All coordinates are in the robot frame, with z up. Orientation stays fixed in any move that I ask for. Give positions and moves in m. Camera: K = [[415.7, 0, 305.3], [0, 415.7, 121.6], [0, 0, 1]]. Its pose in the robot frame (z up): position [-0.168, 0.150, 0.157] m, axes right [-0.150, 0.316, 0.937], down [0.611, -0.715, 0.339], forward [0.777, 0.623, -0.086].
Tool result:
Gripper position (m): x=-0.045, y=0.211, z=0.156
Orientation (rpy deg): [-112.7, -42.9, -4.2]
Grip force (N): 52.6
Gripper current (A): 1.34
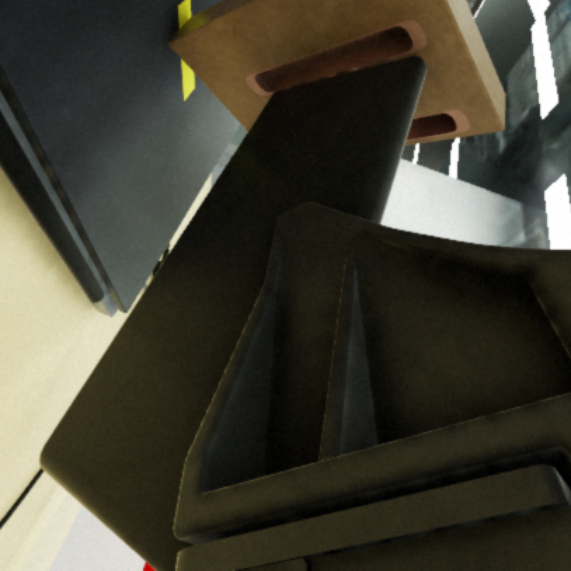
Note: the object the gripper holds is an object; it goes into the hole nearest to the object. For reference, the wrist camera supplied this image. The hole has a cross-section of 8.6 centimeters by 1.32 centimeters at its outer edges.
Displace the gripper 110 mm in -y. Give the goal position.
x=-0.045, y=0.101, z=0.156
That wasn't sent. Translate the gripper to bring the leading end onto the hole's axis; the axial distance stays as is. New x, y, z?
x=-0.048, y=0.211, z=0.145
